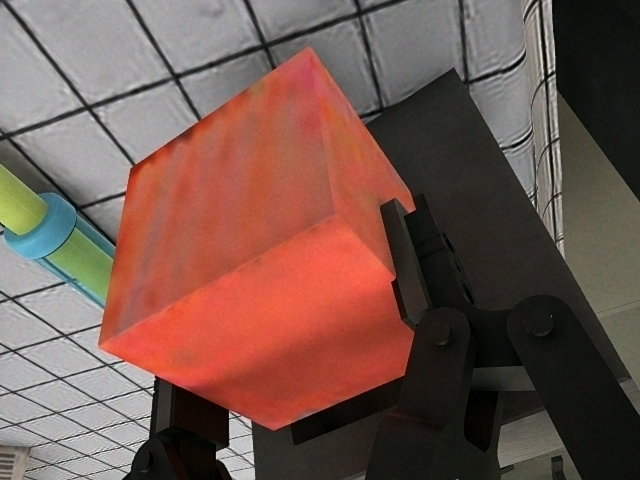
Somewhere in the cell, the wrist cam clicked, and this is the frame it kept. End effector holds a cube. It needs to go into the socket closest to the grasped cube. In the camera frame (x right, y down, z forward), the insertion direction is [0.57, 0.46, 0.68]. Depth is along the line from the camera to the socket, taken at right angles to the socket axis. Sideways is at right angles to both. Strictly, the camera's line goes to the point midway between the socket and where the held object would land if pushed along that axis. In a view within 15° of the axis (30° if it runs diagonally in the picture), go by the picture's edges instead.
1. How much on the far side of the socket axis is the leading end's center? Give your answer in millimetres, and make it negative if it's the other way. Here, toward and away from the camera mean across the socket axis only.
0
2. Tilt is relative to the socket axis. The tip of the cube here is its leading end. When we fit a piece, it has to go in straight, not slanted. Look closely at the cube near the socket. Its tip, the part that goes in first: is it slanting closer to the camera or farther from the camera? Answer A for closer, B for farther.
A
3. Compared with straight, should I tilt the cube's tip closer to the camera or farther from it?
Farther from the camera.
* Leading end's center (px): (343, 305)
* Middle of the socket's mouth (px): (358, 314)
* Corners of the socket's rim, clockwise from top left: (269, 278), (422, 192), (490, 366), (288, 448)
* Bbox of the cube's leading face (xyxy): [259, 191, 469, 434]
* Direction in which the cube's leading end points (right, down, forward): [0.54, 0.53, 0.65]
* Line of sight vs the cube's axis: 43°
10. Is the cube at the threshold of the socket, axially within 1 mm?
No
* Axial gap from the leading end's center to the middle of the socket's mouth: 10 mm
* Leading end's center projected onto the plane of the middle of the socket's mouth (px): (357, 315)
